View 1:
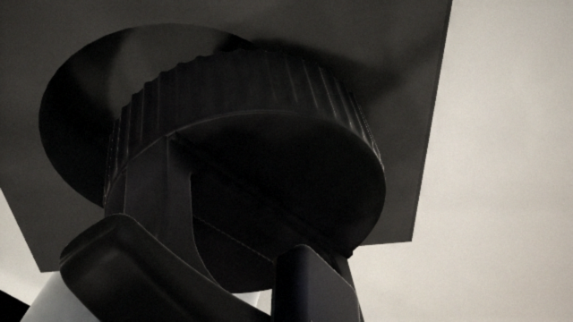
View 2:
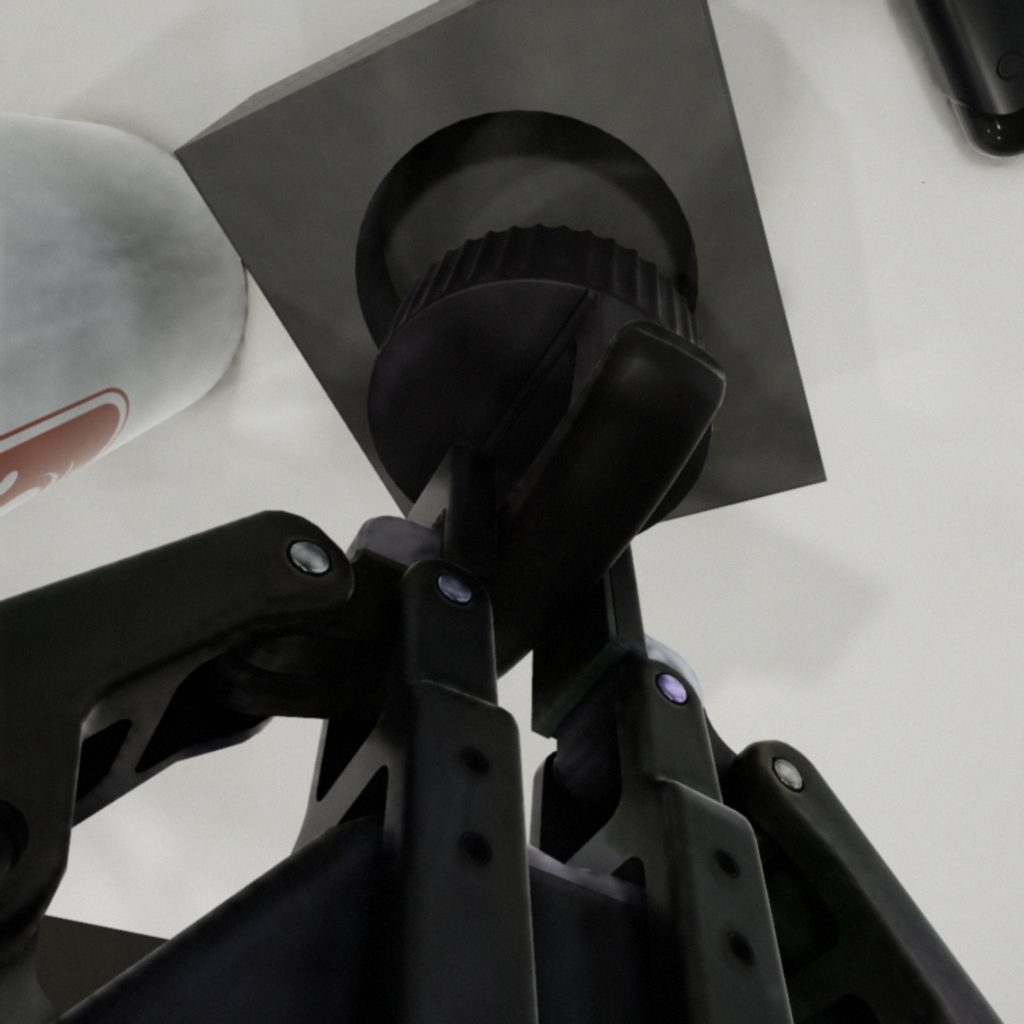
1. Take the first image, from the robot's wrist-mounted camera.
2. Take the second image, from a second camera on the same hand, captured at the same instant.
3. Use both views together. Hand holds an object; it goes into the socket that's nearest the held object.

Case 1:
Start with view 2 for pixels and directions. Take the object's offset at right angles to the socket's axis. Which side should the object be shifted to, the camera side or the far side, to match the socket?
The camera side, 14 mm.
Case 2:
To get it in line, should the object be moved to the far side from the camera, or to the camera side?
To the camera side, 14 mm.
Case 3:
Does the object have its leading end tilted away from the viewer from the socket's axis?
no
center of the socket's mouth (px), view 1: [179, 138]
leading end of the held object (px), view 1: [240, 151]
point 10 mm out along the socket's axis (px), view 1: [178, 164]
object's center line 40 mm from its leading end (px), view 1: [258, 277]
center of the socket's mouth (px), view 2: [523, 294]
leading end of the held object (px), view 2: [545, 372]
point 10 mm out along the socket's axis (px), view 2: [518, 315]
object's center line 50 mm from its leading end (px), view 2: [520, 534]
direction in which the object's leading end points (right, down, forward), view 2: [0.12, -0.68, 0.72]
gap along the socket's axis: 6 mm
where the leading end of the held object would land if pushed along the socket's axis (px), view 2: [547, 359]
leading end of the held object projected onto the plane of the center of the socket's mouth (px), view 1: [239, 136]
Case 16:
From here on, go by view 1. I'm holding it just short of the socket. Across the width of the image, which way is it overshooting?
To the right.
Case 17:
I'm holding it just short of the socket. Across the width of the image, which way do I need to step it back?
To the left.
